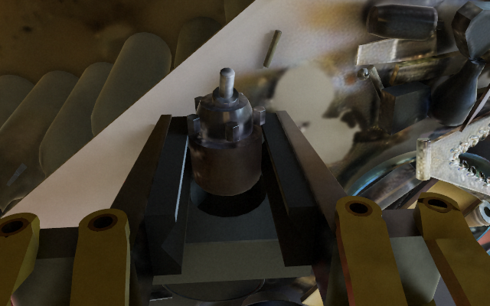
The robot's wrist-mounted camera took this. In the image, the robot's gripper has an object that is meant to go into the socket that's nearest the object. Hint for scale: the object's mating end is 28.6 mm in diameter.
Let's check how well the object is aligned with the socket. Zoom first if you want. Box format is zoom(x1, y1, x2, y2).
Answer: zoom(140, 30, 380, 270)
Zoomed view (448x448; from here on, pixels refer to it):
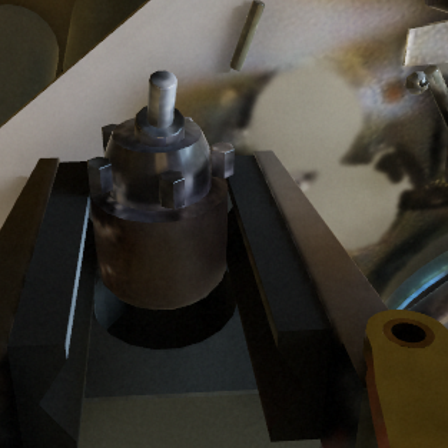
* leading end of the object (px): (162, 272)
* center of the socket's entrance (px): (165, 294)
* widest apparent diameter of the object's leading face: 122 px
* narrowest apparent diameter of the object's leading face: 73 px
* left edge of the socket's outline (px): (91, 298)
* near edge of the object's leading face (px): (164, 312)
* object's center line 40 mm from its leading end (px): (156, 110)
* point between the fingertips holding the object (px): (159, 200)
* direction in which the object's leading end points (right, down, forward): [0.01, 0.83, 0.55]
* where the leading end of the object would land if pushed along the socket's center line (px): (163, 294)
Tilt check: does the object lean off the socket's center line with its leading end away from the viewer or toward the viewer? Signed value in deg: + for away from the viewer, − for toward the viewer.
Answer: -4.4
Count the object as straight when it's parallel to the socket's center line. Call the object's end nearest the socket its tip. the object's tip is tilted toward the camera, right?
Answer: yes
